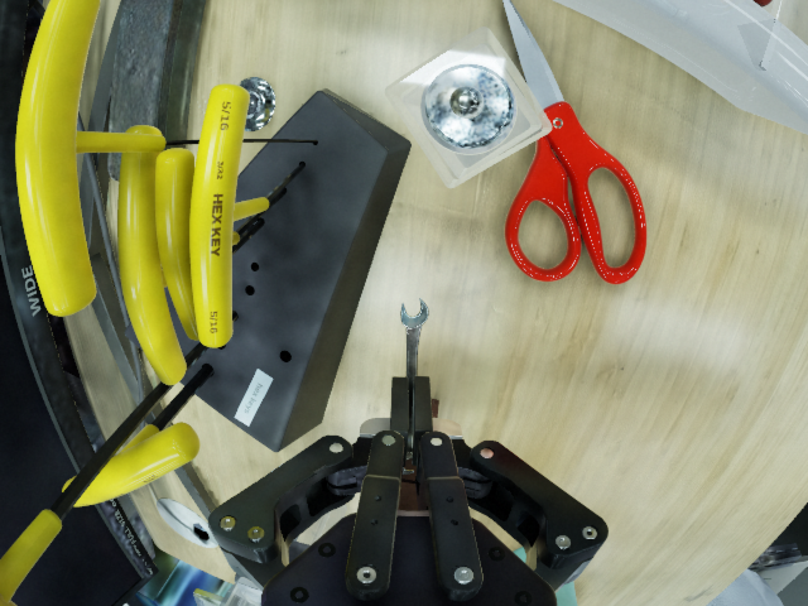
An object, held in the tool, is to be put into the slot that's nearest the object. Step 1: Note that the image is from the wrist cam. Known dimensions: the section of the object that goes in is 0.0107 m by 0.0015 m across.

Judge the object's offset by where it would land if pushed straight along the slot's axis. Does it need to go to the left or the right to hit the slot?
right
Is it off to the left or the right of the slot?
left
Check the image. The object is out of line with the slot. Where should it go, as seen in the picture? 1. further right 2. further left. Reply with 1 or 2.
1
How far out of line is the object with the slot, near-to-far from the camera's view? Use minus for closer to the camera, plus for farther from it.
+4 mm
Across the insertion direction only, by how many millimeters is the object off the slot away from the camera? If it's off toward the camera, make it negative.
+4 mm
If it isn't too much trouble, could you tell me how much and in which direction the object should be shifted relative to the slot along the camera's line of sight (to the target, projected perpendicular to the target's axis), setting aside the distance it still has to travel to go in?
4 mm toward the camera
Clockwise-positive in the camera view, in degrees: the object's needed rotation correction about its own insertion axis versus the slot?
12°
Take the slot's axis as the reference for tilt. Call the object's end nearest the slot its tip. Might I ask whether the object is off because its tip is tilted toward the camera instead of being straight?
Yes
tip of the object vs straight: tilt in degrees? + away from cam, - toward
-14°
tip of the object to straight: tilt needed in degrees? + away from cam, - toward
+14°
